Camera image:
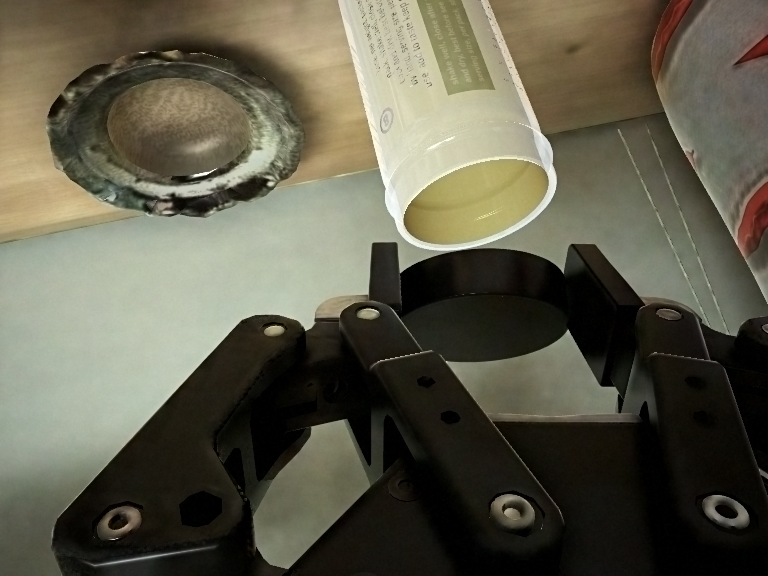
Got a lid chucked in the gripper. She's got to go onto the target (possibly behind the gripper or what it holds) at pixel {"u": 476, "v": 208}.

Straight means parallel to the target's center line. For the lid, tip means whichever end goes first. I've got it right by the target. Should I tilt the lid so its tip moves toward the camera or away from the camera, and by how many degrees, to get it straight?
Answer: Tip toward the camera, 4°
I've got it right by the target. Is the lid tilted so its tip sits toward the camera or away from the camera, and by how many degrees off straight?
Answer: Tip away from the camera, 4°
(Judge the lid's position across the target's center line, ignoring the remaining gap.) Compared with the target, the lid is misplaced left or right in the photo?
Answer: Left
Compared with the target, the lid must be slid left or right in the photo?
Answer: Right
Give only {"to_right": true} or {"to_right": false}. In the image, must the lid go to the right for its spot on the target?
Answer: {"to_right": true}
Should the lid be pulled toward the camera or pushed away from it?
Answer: pulled
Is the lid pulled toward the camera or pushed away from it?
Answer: pushed
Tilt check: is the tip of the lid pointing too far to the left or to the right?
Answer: right
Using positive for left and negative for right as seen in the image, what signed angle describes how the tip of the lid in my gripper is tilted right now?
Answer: -11°
